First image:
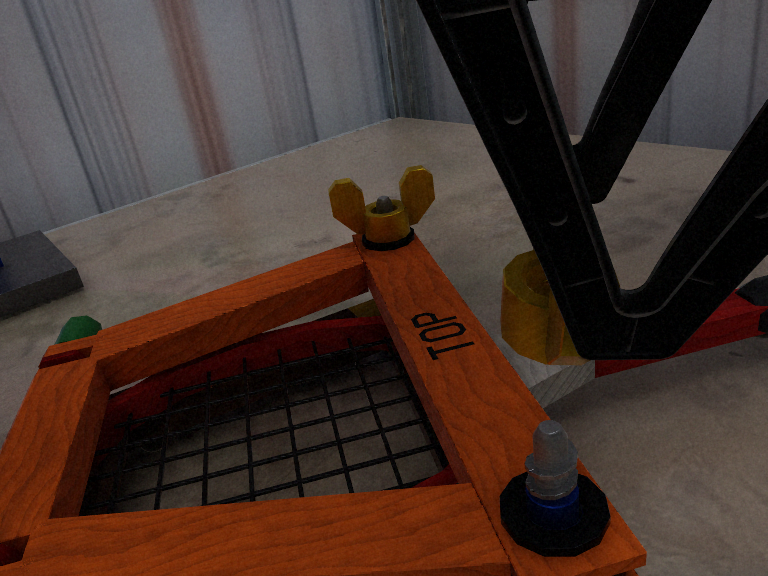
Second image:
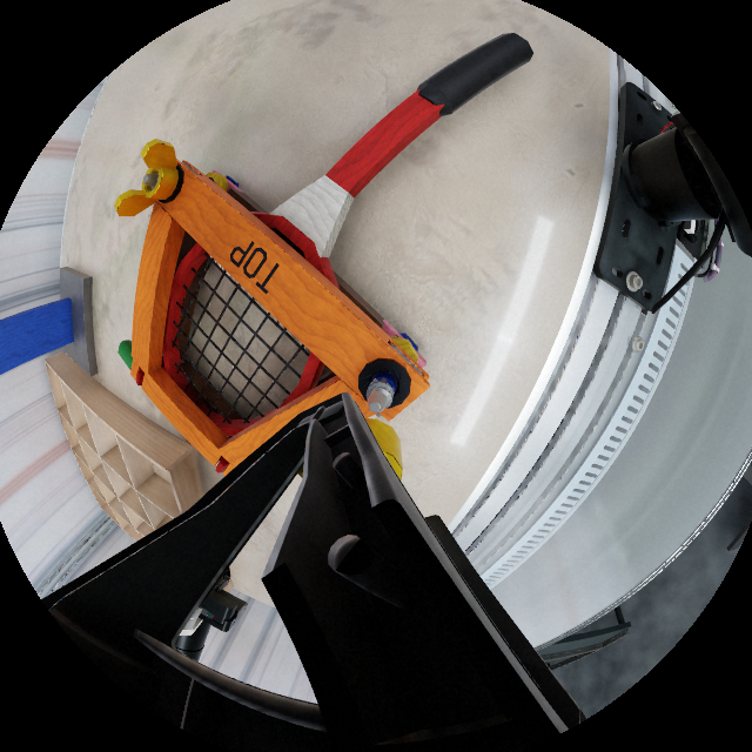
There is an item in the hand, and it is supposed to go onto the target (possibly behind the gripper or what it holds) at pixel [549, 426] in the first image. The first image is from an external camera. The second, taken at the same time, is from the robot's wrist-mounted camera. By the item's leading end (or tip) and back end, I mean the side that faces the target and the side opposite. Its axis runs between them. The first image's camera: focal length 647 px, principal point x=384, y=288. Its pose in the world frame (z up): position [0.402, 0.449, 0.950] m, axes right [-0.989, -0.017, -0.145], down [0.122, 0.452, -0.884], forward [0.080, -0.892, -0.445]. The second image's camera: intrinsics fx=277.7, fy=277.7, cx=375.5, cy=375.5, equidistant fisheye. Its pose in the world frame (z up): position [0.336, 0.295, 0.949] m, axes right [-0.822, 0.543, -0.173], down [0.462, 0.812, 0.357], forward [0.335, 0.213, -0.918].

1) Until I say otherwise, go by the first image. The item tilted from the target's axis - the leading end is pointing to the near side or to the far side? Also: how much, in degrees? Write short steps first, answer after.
If it were straight, the item would be seen about 58° from end-on
It's seen about 51° from end-on
Its back end leans 58 - 51 = 7° to the near side, so its leading end points to the far side
Answer: Far side, 7°
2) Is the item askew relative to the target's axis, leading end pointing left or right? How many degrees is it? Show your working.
Leading end at x=553, y=331
10 mm back along its center line: x=558, y=292
If it were straight, that would be at x=552, y=289
The difference has a component of 5.5 px right
At about 5.1 px/mm, that's 5.5 / 5.1 = 1.1 mm
Its back end leans asin(1.1 / 10) = 6° that way, so its leading end points left
Answer: Left, 6°
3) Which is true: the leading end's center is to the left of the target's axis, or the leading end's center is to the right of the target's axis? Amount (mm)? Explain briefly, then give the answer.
Leading end at x=553, y=331, target at x=549, y=426
Gap along the axis ≈ 26.3 mm
Pushed straight on, it lands at x=557, y=429
Its miss has a component of 7.4 px right
Scale that way ≈ 4.5 px/mm
Offset = 7.4 / 4.5 = 1.6 mm
Answer: Right, 1.6 mm
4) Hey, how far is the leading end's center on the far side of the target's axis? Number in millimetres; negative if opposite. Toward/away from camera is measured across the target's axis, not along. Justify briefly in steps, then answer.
The first image: leading end at x=553, y=331, target at x=549, y=426
The second image: leading end at x=366, y=444, target at x=375, y=407
Let g be the gap along the axis, d the offset away from the first image's camera, and s the offset to the right in the first image
s ≈ 1.6 mm
In the first image it looks 19.7 mm out along the axis: 0.77 g + 0.64 d = 19.7
In the second image it looks 12.6 mm out along the axis: 0.49 g - 0.65 d - 0.57 s = 12.6
Solving: g = 26.4 mm, d = -0.9 mm
Answer: -0.9
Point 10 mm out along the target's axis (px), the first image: x=548, y=391
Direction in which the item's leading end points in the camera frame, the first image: [0.06, 0.81, 0.58]
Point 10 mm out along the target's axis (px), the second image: x=370, y=419
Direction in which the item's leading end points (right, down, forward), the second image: [0.02, -0.43, 0.90]
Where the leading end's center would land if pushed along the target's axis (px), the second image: x=379, y=408
